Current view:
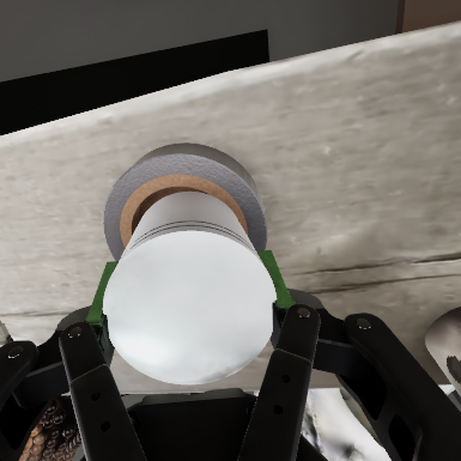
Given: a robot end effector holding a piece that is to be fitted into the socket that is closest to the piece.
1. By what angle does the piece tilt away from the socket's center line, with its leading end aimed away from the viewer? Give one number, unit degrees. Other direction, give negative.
12
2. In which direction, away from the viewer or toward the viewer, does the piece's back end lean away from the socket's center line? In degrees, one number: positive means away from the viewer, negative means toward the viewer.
-12
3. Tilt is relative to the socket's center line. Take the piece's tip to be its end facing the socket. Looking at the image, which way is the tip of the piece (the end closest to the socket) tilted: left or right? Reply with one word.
left
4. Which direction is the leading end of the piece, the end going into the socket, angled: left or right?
left
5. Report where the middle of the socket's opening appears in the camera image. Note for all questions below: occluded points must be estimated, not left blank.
(182, 235)
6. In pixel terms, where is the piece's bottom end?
(189, 244)
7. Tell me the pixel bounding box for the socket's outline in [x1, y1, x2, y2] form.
[131, 186, 235, 278]
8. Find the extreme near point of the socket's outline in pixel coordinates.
(195, 188)
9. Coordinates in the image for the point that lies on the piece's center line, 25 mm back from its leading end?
(189, 261)
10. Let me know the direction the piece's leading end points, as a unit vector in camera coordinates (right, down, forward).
[-0.03, -0.25, 0.97]
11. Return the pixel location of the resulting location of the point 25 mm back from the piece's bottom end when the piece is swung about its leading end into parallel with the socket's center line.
(183, 268)
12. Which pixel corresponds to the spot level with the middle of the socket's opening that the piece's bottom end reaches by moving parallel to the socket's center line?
(191, 236)
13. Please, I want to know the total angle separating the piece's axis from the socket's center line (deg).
13
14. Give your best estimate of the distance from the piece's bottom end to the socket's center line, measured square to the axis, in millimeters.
6
